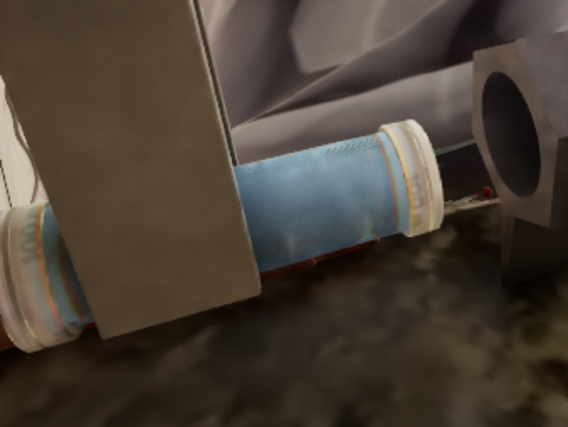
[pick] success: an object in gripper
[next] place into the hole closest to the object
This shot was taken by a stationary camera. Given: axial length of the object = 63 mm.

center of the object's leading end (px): (425, 173)
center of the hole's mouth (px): (509, 135)
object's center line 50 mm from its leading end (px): (103, 256)
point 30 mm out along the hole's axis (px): (329, 179)
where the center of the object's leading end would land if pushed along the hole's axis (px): (484, 158)
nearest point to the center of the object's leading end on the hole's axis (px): (443, 151)

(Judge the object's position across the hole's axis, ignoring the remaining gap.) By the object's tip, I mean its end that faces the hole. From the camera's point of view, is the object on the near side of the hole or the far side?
The far side.

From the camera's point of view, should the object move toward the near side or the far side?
Toward the near side.

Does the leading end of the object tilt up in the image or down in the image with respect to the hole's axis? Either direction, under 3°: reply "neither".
neither
